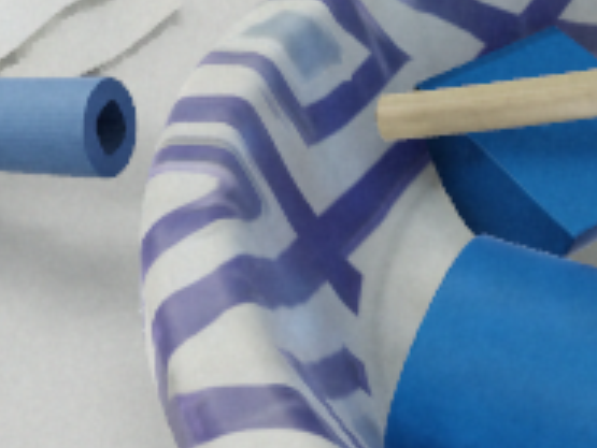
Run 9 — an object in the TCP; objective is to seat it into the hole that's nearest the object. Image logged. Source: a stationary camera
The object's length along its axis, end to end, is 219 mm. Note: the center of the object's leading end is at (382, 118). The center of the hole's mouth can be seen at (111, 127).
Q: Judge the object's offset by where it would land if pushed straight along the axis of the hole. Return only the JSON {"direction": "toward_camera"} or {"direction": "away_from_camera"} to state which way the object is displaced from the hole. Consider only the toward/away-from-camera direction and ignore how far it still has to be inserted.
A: {"direction": "away_from_camera"}

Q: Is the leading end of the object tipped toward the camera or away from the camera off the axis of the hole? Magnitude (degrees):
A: Away, 2°

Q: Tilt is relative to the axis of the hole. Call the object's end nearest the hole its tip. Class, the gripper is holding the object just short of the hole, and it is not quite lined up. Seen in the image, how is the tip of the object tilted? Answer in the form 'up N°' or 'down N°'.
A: down 4°

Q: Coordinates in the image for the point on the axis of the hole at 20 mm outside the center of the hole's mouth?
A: (237, 129)

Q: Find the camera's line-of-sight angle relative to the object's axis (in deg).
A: 72°

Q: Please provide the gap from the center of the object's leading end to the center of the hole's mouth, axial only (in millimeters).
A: 39.6 mm

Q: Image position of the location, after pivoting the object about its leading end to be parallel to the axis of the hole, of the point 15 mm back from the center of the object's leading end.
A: (496, 114)

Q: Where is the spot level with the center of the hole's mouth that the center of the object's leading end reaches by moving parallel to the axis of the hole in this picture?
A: (119, 119)

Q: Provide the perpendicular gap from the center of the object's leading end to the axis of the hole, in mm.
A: 2.5 mm
